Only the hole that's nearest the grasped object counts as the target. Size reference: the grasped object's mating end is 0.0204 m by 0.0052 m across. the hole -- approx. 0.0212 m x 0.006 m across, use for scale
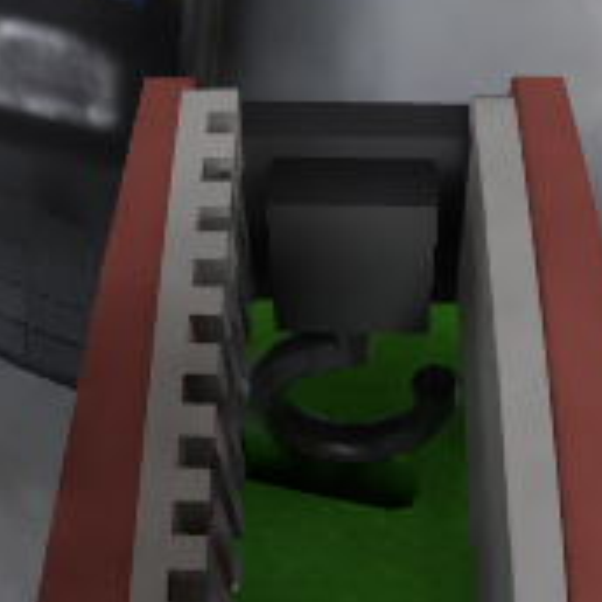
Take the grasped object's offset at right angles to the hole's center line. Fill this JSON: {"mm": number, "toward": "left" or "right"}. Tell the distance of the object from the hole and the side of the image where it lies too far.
{"mm": 3, "toward": "right"}

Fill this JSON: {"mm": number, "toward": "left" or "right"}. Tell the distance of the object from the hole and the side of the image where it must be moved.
{"mm": 3, "toward": "left"}

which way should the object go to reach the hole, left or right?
left

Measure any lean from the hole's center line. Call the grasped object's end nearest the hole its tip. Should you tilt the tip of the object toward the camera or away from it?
toward

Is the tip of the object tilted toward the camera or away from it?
away

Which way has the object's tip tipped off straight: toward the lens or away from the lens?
Away from the lens, by 2°.

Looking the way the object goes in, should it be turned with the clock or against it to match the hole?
With it

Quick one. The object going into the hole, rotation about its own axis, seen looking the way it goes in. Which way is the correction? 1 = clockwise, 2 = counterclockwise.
1
